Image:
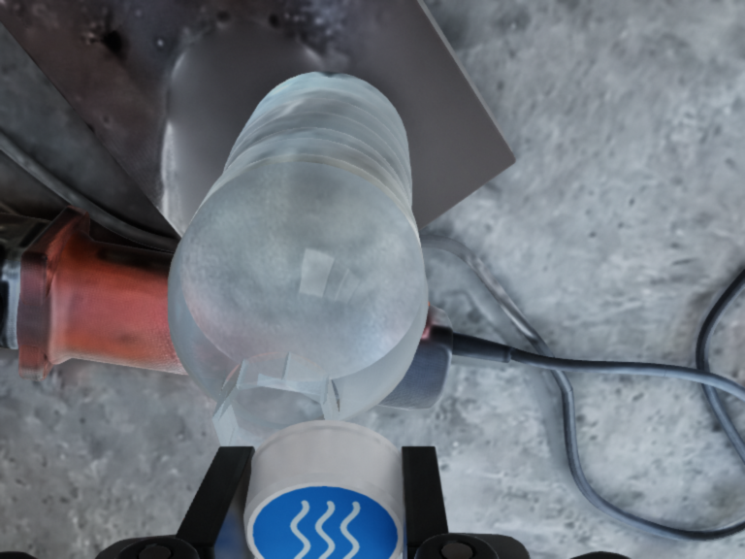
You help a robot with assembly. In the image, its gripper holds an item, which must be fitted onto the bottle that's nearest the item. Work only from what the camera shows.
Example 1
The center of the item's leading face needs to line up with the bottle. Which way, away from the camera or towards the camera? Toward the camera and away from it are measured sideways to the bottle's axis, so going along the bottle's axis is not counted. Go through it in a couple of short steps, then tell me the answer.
Leading end at (328,479), bottle at (275,429)
Gap along the axis ≈ 11.4 mm
Pushed straight on, it lands at (331,444)
Its miss has a component of 7.1 px away from the camera
Scale that way ≈ 3.92 px/mm
Offset = 7.1 / 3.92 = 1.8 mm
Answer: Towards
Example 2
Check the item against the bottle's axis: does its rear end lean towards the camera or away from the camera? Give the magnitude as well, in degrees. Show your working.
Leading end at (328,479)
10 mm back along its center line: (325,519)
If it were straight, that would be at (325,514)
The difference has a component of 5.6 px away from the camera
At about 4.18 px/mm, that's 5.6 / 4.18 = 1.3 mm
Its rear end leans asin(1.3 / 10) = 7° that way, so its leading end points towards the camera
Answer: 7 deg away
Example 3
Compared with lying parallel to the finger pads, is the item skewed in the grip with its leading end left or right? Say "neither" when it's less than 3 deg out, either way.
neither
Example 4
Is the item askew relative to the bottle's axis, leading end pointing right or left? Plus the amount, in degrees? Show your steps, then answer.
Leading end at (328,479)
10 mm back along its center line: (325,519)
If it were straight, that would be at (325,514)
The difference has a component of 0.9 px right
At about 5.35 px/mm, that's 0.9 / 5.35 = 0.2 mm
Its rear end leans asin(0.2 / 10) = 1° that way, so its leading end points left
Answer: 1 deg left
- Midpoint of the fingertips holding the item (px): (329,490)
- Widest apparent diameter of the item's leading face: 160 px
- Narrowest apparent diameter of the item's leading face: 112 px
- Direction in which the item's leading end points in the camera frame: [0.01, -0.54, 0.84]
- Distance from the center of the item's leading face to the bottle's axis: 12.3 mm
